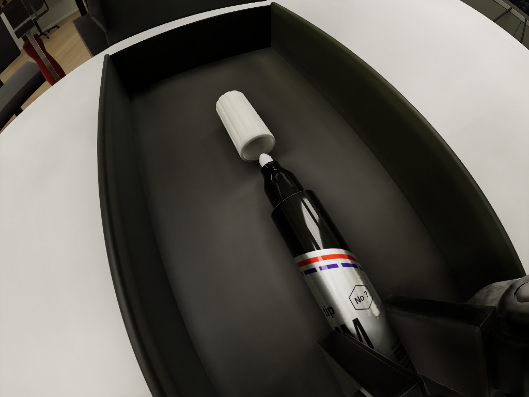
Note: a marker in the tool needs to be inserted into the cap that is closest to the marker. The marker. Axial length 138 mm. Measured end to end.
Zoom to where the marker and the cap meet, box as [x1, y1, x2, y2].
[230, 110, 340, 220]
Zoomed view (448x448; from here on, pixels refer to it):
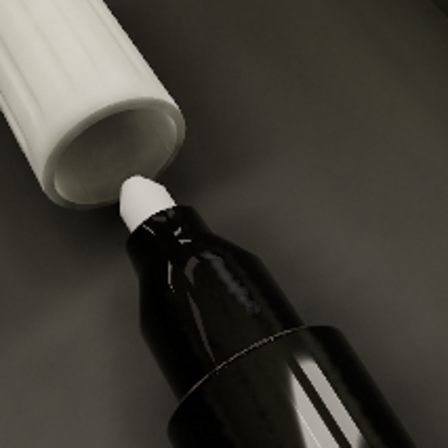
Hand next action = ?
It's lined up and straight, so guide it straight in.
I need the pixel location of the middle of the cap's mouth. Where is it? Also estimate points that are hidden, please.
(116, 157)
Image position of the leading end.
(129, 180)
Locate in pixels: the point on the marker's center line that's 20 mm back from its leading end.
(249, 374)
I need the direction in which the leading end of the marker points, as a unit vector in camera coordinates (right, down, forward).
[-0.45, -0.80, 0.41]
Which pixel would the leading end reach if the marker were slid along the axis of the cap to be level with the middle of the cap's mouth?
(110, 149)
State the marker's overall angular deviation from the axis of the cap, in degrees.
1 deg
